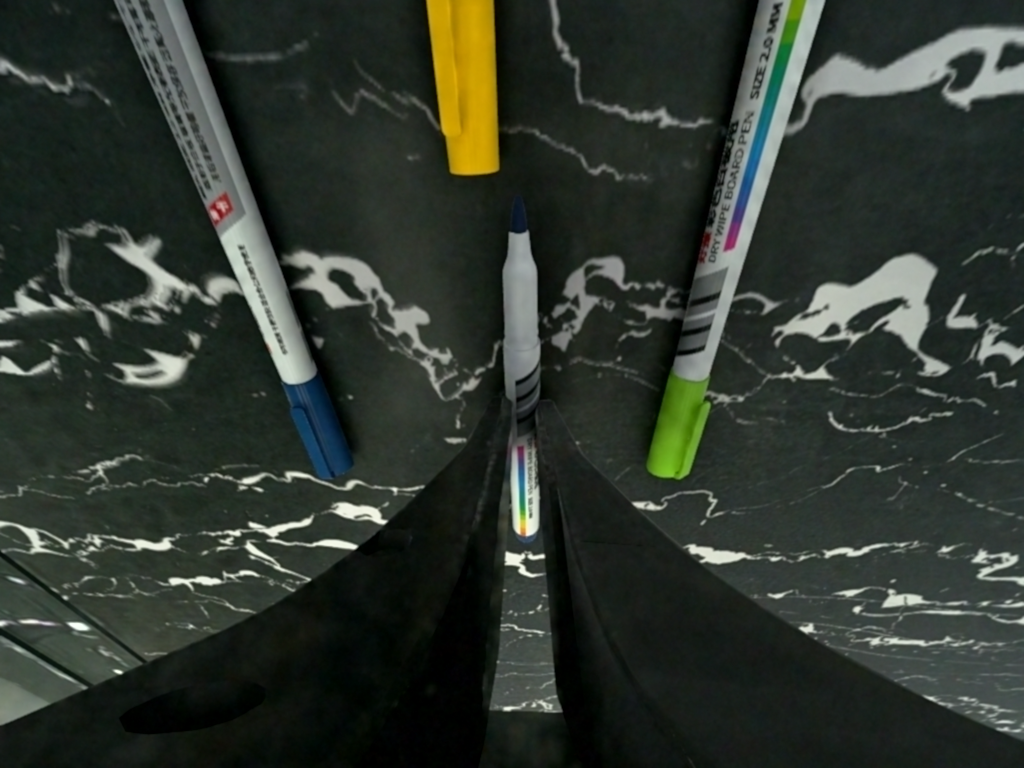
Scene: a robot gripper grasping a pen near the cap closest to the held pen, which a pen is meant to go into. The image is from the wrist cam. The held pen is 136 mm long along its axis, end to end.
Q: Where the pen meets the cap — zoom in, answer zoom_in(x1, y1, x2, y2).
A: zoom_in(380, 90, 640, 350)
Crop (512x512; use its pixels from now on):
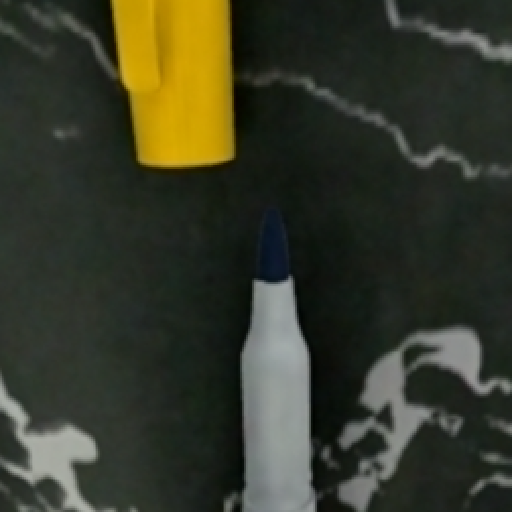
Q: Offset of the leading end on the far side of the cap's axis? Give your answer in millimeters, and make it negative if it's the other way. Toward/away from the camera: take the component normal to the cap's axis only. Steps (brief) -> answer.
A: Leading end at (271, 206), cap at (186, 159)
Gap along the axis ≈ 3.6 mm
Pushed straight in, it lands at (270, 168)
Its miss has a component of 13.6 px toward the camera
Scale that way ≈ 1.42 px/mm
Offset = 13.6 / 1.42 = 9.6 mm
=> -9.6
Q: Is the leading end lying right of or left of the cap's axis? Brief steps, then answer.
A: Leading end at (271, 206), cap at (186, 159)
Gap along the axis ≈ 3.6 mm
Pushed straight in, it lands at (270, 168)
Its miss has a component of 83.6 px right
Scale that way ≈ 9.2 px/mm
Offset = 83.6 / 9.2 = 9.1 mm
=> right
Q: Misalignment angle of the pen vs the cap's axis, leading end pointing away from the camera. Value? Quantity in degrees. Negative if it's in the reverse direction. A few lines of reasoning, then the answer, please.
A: Leading end at (271, 206)
30 mm back along its center line: (277, 450)
If it were straight, that would be at (277, 460)
The difference has a component of 8.5 px away from the camera
At about 3.53 px/mm, that's 8.5 / 3.53 = 2.4 mm
Its back end leans asin(2.4 / 30) = 5° that way, so its leading end points toward the camera
=> -5
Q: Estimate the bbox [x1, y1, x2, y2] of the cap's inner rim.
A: [145, 152, 227, 165]
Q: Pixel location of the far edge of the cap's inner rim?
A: (187, 153)
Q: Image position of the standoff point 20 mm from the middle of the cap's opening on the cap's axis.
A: (200, 333)
